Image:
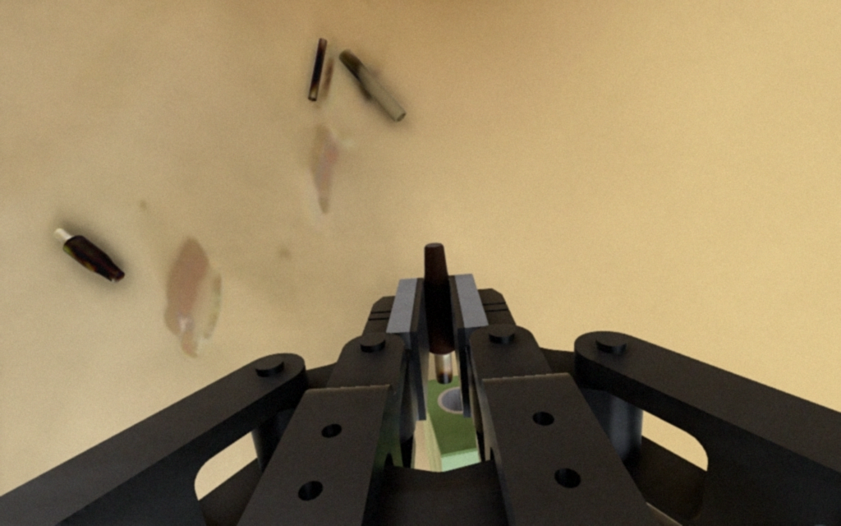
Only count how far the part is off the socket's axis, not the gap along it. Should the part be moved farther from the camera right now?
No
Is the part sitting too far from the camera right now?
Yes
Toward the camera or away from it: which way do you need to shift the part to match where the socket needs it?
Toward
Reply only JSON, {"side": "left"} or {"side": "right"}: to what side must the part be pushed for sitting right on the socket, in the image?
{"side": "right"}
